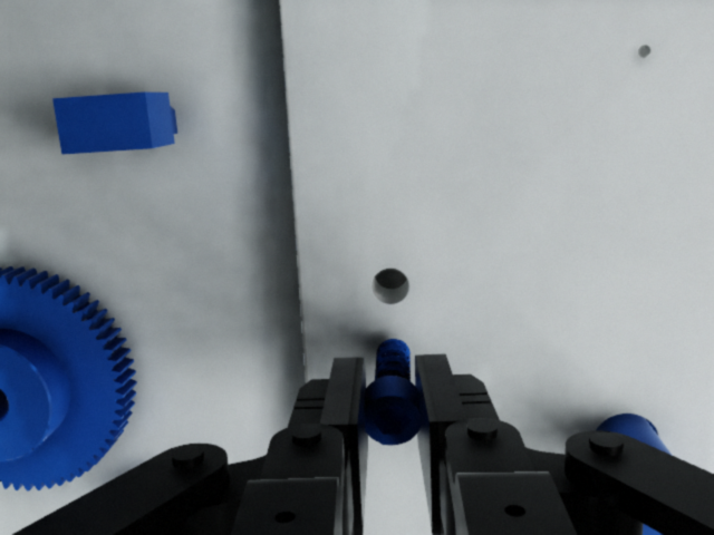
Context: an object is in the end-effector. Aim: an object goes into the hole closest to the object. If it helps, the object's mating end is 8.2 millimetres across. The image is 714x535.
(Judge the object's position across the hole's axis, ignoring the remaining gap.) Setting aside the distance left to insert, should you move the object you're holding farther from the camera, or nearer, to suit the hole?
Nearer
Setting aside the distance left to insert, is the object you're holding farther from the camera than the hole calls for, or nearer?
Farther
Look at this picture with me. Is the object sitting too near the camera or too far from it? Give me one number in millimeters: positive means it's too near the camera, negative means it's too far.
-15.9 mm
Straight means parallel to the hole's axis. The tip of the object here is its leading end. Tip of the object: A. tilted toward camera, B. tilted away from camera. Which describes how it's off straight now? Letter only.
A
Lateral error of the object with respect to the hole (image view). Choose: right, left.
Right
